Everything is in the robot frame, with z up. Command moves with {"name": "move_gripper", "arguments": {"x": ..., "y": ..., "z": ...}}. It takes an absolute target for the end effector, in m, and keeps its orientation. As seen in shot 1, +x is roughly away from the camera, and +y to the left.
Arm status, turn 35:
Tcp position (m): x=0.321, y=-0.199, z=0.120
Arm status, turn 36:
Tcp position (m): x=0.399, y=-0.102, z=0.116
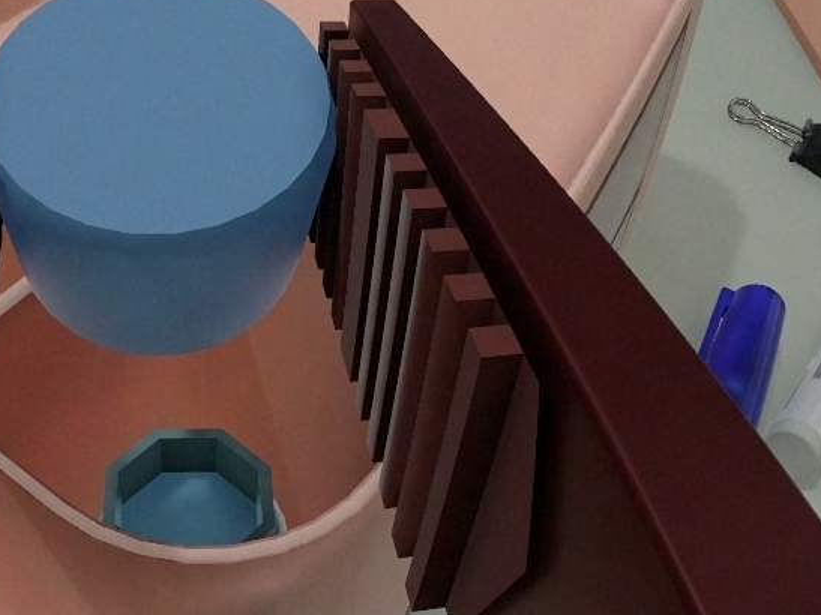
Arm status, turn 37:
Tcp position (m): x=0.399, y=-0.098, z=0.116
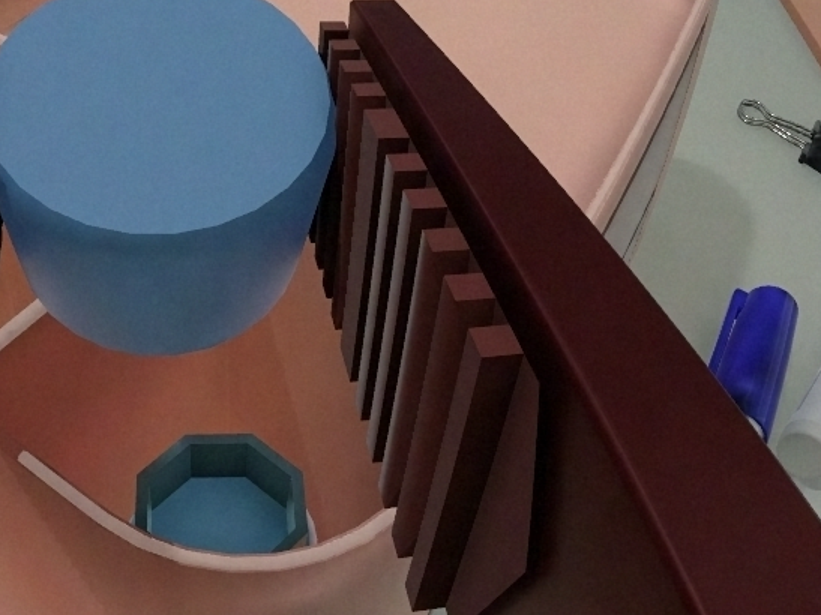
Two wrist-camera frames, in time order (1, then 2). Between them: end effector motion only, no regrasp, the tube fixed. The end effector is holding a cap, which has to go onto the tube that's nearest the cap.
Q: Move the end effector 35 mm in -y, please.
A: {"name": "move_gripper", "arguments": {"x": 0.399, "y": -0.133, "z": 0.116}}
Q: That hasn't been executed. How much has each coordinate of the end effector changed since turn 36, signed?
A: x=0.000, y=0.004, z=0.000
